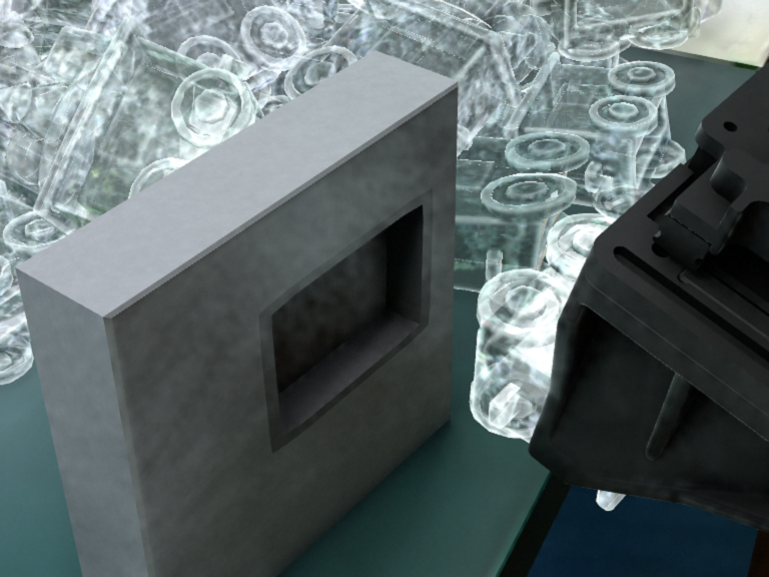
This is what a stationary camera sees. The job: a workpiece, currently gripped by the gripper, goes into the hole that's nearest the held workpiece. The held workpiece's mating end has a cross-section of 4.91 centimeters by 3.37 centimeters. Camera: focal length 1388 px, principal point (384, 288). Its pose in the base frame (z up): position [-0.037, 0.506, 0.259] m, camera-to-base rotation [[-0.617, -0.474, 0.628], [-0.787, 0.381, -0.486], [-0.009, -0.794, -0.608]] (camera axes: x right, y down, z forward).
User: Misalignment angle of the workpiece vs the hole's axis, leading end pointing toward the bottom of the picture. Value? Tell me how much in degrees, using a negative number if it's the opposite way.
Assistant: -3.0
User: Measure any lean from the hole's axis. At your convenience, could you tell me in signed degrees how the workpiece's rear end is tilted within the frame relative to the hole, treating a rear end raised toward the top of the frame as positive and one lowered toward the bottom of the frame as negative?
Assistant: -3.0°
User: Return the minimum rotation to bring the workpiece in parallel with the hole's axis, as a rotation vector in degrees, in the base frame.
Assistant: [-1, 4, 0]
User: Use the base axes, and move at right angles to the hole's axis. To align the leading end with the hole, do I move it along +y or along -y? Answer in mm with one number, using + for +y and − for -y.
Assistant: +29
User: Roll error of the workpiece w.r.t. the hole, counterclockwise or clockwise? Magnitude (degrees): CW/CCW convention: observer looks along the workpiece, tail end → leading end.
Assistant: Counterclockwise, 2.0°
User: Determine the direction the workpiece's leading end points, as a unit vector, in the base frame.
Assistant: [0.97, 0.23, 0.08]
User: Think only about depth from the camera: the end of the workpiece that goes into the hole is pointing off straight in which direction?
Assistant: Toward the camera
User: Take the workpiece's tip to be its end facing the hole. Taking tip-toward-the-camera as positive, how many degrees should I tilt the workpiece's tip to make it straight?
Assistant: -3.1 degrees
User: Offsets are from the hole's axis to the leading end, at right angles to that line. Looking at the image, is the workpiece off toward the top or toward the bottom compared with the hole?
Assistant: It's off toward the top of the image.
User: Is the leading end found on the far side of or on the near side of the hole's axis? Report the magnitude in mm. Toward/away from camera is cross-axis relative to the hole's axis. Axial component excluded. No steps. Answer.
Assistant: Far side, 23 mm
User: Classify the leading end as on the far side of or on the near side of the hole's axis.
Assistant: Far side
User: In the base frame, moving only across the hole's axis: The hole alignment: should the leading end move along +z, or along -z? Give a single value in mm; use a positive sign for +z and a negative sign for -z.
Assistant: +2
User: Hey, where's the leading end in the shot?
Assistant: (514, 303)
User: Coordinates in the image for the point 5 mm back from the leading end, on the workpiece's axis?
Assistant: (532, 313)
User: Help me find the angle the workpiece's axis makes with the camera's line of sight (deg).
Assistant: 68.2°
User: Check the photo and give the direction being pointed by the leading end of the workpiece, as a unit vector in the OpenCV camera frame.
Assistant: [-0.78, -0.43, 0.45]
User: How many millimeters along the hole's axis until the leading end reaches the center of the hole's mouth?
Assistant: 24 mm
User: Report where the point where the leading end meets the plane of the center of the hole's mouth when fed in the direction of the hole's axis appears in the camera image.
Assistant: (432, 265)
